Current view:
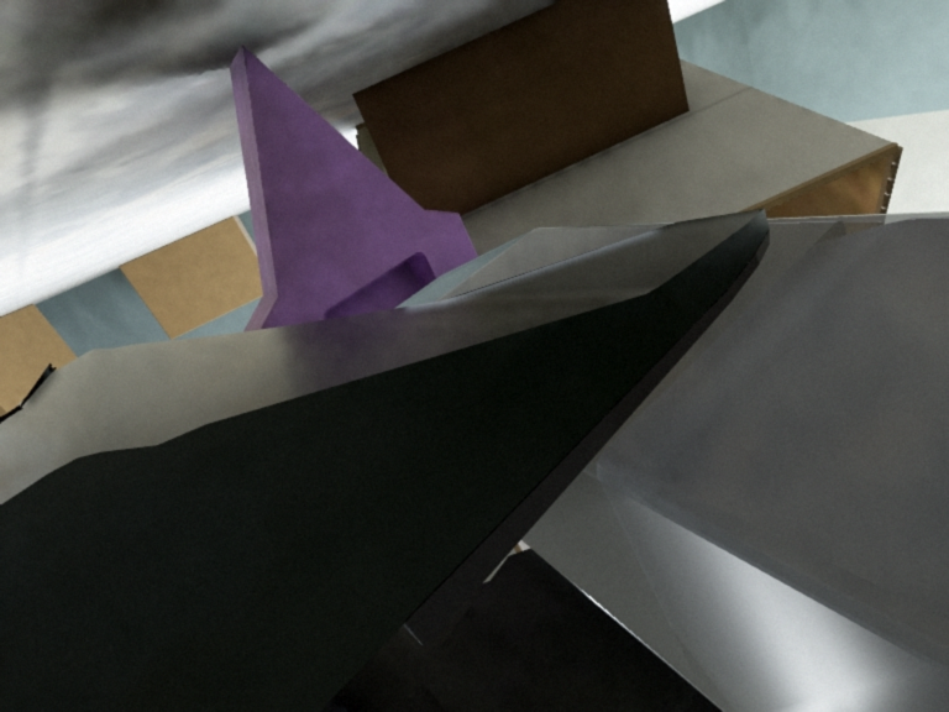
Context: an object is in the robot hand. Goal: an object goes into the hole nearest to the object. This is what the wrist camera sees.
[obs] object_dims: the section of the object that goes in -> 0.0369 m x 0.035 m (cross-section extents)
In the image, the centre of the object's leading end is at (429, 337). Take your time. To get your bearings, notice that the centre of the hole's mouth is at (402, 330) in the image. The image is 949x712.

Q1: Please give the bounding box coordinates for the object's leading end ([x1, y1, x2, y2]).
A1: [365, 271, 485, 402]
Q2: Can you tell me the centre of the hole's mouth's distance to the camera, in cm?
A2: 17.3 cm
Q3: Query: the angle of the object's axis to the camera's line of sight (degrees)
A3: 27.3
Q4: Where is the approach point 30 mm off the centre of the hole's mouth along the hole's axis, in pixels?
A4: (450, 338)
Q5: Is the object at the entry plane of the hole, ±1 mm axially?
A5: no
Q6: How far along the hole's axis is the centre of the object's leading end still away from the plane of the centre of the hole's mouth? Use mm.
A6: 15 mm
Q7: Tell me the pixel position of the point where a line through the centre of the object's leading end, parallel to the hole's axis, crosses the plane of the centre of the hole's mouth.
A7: (406, 333)
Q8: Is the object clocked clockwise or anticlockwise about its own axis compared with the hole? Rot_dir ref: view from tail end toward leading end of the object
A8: anticlockwise
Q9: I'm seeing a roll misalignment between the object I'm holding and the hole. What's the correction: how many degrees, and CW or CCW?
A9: 2.9° CW
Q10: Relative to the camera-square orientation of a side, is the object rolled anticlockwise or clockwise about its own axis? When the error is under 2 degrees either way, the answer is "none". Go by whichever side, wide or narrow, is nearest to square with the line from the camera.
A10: clockwise
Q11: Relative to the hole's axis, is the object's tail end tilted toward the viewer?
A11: yes
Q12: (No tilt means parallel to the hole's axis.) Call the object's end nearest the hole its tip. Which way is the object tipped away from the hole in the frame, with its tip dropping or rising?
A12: rising
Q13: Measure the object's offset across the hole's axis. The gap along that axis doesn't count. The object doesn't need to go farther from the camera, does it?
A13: No, it doesn't.
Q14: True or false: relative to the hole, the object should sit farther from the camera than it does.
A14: False
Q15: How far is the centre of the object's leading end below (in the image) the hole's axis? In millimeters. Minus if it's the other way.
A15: 1
